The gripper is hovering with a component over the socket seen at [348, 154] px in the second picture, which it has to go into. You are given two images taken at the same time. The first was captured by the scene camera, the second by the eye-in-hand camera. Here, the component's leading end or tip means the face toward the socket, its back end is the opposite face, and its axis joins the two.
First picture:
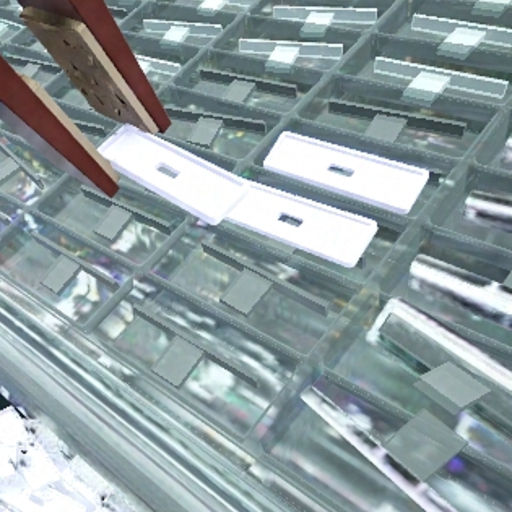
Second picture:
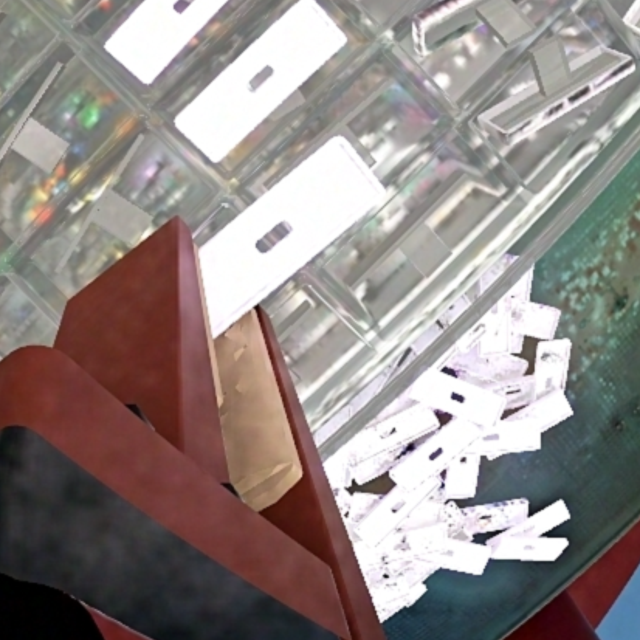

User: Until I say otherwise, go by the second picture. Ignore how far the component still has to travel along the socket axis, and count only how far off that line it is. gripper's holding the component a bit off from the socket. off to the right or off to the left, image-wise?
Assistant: to the left
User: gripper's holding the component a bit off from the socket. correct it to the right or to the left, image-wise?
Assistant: to the right
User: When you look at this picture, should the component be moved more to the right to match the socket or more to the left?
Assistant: right
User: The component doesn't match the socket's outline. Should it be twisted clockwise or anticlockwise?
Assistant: anticlockwise
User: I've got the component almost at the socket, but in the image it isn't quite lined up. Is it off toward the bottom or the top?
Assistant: bottom
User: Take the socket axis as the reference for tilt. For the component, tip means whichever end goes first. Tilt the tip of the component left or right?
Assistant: Right
